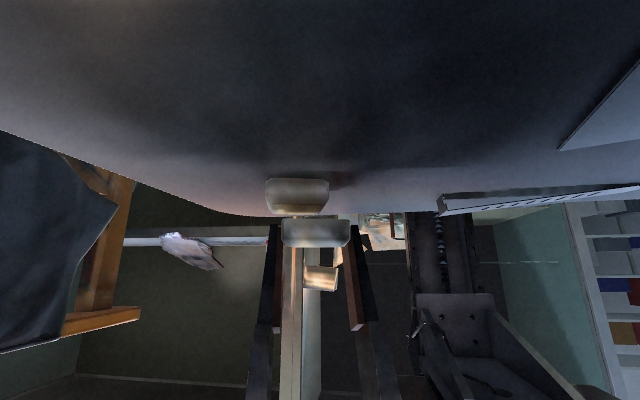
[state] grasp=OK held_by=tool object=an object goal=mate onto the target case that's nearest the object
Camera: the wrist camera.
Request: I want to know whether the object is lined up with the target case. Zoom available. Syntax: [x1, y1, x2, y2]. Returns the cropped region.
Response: [220, 120, 400, 300]
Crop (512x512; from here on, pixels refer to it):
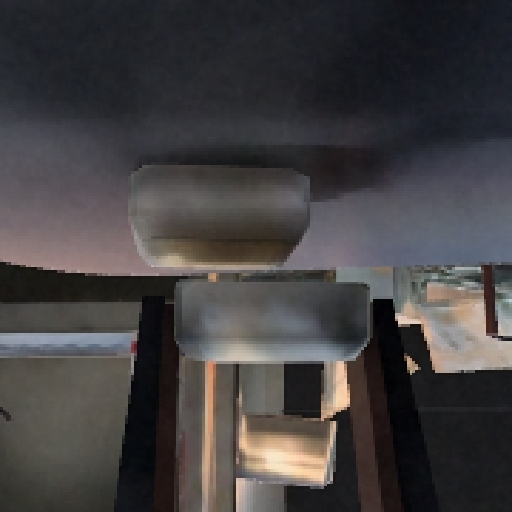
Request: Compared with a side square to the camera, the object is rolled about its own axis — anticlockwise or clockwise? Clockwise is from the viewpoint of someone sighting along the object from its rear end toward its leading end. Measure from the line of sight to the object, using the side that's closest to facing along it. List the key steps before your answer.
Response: Across its leading end, its midline runs from [177, 281] to [355, 284]
Square to the camera, that would run from [178, 281] to [357, 283]
So it's rolled about 5° clockwise
Answer: clockwise
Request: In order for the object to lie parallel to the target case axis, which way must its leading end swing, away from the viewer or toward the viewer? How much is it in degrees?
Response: 9 degrees away
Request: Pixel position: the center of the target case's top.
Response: [217, 256]
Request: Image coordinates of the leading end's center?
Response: [267, 282]
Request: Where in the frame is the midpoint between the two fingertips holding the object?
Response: [266, 323]
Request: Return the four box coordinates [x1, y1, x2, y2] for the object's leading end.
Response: [174, 279, 377, 285]
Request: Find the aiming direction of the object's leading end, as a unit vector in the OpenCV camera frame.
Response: [0.01, -1.00, 0.09]
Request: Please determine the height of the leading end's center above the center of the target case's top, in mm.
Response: 6.8
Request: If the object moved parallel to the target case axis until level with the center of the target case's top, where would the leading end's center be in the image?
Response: [267, 247]
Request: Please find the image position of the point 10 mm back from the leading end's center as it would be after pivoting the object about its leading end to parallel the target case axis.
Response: [268, 336]
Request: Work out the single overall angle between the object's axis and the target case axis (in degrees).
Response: 9
